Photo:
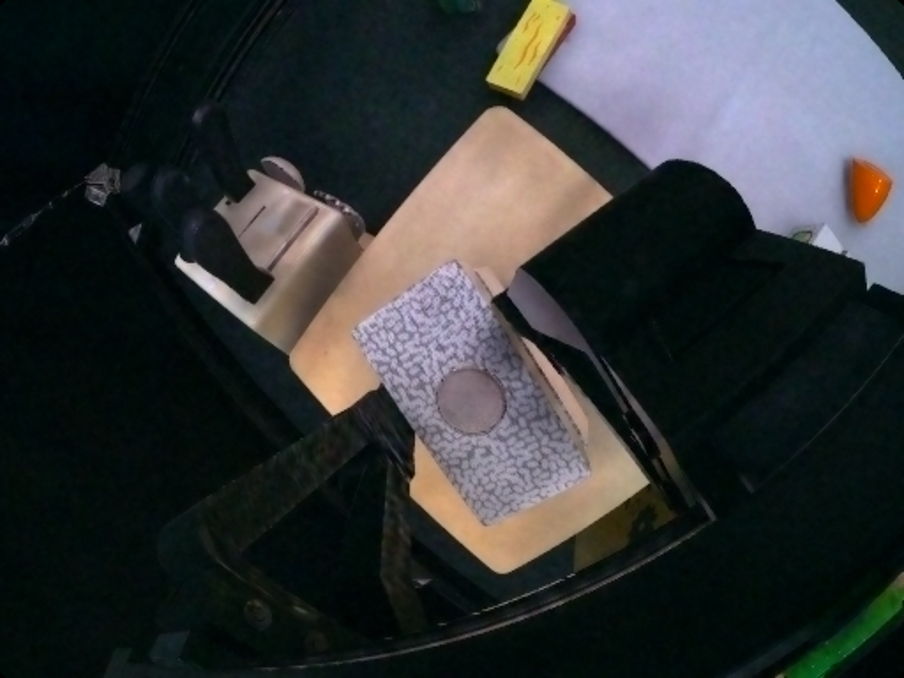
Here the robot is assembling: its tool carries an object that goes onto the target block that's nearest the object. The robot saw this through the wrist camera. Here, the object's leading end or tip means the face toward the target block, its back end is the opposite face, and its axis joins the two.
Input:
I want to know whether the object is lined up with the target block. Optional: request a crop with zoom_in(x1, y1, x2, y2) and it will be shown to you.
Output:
zoom_in(270, 110, 670, 510)
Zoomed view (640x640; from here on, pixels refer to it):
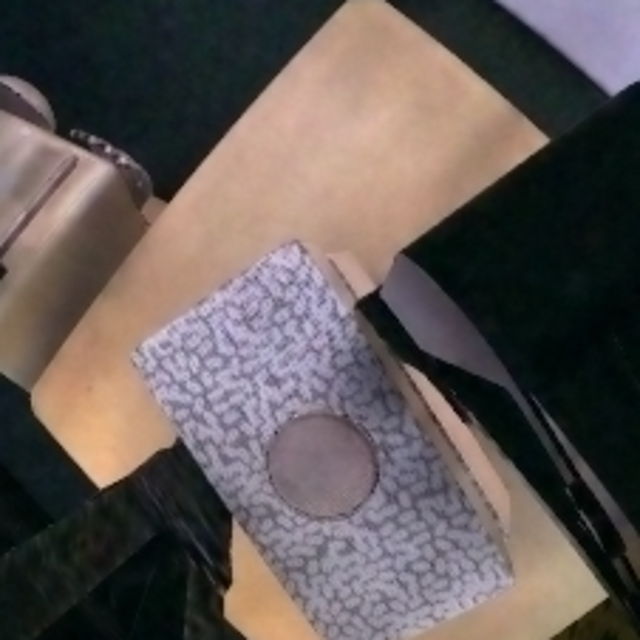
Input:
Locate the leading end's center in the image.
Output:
[338, 441]
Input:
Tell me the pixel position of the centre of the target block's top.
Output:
[351, 445]
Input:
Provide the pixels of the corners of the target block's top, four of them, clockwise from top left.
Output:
[188, 348], [326, 247], [517, 541], [368, 612]
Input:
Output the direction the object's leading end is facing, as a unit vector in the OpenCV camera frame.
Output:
[0.19, -0.15, 0.97]
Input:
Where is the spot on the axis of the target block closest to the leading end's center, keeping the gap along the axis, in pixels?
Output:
[345, 454]
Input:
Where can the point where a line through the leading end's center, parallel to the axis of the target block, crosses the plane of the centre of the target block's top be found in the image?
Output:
[344, 433]
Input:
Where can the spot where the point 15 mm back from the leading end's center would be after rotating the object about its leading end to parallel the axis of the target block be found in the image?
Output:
[319, 466]
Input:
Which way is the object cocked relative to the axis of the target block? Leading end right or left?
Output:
Left
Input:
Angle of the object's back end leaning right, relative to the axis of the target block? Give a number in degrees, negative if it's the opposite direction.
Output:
6
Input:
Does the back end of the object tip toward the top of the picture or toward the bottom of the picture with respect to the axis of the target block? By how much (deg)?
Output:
Up, 2°
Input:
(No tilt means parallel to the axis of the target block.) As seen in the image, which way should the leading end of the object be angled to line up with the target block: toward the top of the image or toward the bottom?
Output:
top
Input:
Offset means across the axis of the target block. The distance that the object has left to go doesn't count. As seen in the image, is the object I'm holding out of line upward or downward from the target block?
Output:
upward
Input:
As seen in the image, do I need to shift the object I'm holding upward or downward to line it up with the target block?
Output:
downward
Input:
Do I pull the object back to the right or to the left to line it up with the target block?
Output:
right
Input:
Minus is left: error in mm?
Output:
-1.5 mm
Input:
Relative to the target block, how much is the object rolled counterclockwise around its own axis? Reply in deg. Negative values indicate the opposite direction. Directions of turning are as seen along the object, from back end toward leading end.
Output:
-1
